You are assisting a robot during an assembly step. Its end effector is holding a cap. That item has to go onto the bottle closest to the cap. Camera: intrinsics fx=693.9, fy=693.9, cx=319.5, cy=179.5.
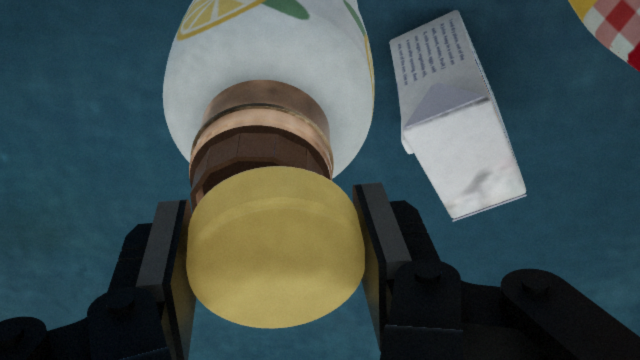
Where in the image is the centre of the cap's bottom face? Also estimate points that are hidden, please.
[274, 231]
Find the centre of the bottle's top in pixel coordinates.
[257, 208]
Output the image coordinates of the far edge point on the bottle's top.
[253, 255]
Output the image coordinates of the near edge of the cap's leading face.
[281, 163]
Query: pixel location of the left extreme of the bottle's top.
[190, 202]
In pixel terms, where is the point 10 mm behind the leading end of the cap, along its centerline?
[276, 260]
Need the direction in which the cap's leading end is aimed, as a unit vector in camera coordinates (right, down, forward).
[-0.11, -0.61, 0.78]
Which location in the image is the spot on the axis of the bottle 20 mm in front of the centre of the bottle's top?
[251, 265]
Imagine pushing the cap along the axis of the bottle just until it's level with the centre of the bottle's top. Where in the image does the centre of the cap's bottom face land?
[277, 195]
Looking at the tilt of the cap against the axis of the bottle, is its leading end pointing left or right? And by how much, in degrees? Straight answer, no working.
left, 6°
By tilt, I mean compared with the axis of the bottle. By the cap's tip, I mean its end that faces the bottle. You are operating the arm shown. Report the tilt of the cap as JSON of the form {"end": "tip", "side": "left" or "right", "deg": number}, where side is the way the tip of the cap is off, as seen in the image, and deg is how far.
{"end": "tip", "side": "left", "deg": 6}
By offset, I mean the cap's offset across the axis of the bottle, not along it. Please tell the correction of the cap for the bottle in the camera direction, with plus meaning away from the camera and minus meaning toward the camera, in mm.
+5.1 mm
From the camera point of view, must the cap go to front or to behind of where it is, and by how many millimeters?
To behind, 5.1 mm
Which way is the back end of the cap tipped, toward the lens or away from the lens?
Toward the lens
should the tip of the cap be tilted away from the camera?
no
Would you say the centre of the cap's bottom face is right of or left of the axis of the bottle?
right
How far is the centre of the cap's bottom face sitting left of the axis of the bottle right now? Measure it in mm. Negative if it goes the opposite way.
-4.7
